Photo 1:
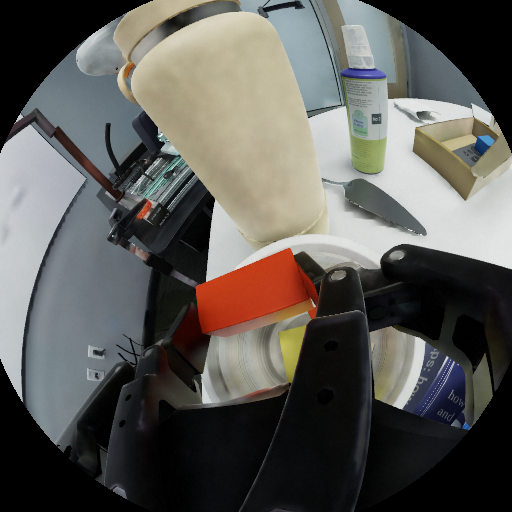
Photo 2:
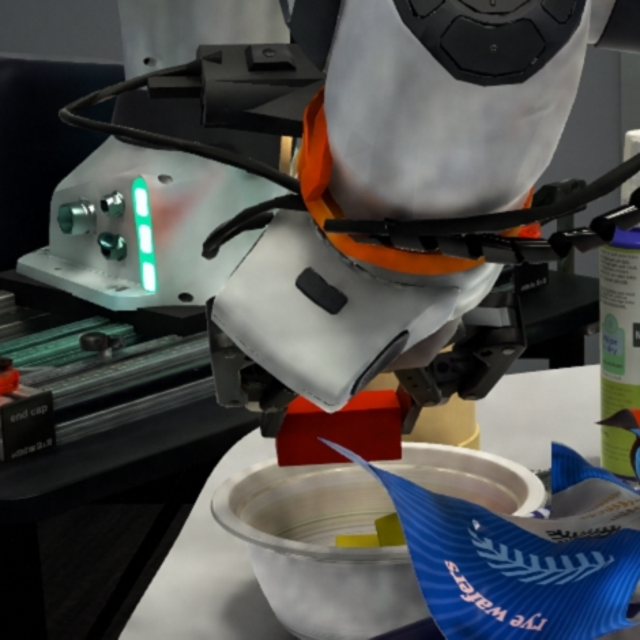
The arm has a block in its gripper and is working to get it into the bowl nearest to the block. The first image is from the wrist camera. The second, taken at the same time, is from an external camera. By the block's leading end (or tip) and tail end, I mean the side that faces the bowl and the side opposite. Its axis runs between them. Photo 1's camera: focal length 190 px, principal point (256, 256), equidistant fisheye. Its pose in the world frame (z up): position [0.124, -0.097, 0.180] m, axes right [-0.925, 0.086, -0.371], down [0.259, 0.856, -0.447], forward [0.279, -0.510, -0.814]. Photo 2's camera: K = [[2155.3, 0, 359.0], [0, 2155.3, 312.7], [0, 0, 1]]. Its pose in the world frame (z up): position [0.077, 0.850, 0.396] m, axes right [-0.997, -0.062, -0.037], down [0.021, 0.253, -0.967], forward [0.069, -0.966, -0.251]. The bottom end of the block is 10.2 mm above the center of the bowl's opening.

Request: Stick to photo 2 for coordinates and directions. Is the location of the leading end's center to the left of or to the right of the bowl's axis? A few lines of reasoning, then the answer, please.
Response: Leading end at (338, 454), bowl at (378, 493)
Gap along the axis ≈ 10.2 mm
Pushed straight in, it lands at (338, 474)
Its miss has a component of 38.8 px to the left
Scale that way ≈ 2.11 px/mm
Offset = 38.8 / 2.11 = 18.4 mm
Answer: left
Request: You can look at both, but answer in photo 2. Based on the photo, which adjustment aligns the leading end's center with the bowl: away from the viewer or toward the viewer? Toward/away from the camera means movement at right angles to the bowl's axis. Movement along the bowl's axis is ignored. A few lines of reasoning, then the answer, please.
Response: Leading end at (338, 454), bowl at (378, 493)
Gap along the axis ≈ 10.2 mm
Pushed straight in, it lands at (338, 474)
Its miss has a component of 20.8 px away from the viewer
Scale that way ≈ 0.69 px/mm
Offset = 20.8 / 0.69 = 30.1 mm
Answer: toward
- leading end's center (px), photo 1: (261, 303)
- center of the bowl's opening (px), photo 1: (304, 344)
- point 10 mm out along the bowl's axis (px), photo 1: (301, 344)
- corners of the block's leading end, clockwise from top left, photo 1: (218, 297), (298, 266), (314, 308), (225, 337)
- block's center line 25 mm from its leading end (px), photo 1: (245, 292)
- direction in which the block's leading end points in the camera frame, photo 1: [0.36, 0.44, 0.82]
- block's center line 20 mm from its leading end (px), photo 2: (336, 414)
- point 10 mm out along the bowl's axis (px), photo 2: (377, 473)
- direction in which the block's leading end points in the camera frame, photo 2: [0.03, 0.97, 0.26]
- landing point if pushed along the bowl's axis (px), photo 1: (267, 307)
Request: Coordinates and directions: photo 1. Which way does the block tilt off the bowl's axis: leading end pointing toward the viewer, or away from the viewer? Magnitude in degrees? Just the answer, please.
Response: away, 1°
